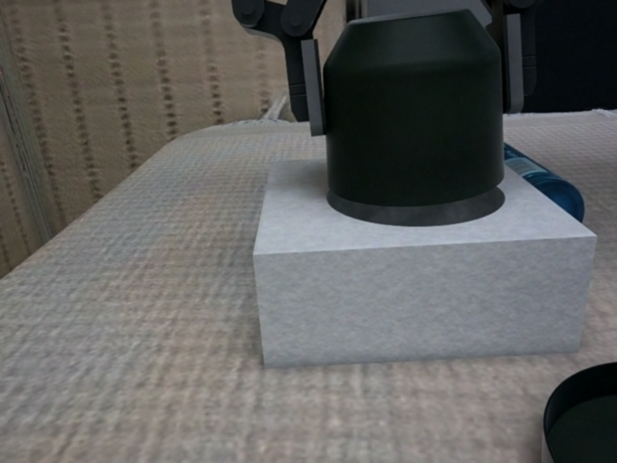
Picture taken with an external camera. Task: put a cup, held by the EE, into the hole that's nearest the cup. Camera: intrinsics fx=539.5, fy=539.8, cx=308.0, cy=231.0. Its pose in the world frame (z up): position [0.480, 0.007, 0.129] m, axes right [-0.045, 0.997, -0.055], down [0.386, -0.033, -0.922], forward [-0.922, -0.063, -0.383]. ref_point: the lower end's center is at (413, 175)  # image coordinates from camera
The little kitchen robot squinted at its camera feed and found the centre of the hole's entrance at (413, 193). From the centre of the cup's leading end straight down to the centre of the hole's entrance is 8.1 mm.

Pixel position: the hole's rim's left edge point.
(327, 193)
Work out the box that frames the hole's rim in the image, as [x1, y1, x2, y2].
[326, 169, 504, 226]
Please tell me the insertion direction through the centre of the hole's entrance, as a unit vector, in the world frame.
[0.00, 0.00, -1.00]
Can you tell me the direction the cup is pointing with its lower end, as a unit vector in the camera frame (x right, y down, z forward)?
[0.11, 0.91, 0.39]
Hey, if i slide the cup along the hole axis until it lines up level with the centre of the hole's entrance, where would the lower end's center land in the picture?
(412, 192)
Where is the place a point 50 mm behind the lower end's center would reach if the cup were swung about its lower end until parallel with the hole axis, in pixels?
(415, 57)
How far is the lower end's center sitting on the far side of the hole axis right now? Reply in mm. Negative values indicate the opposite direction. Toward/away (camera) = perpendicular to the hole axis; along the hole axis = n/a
1
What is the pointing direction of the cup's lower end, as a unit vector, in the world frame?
[-0.02, 0.06, -1.00]
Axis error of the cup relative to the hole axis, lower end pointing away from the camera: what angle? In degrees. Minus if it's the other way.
1
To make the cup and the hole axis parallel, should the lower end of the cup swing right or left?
left
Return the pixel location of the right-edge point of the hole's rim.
(504, 194)
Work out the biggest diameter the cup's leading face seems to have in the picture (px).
177 px
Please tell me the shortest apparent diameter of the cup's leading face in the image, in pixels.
55 px
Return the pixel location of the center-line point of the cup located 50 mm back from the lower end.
(408, 58)
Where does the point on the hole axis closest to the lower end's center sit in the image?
(413, 176)
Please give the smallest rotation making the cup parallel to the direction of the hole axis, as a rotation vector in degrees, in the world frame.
[-3, -1, 0]
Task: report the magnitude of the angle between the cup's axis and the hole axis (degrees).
3 deg
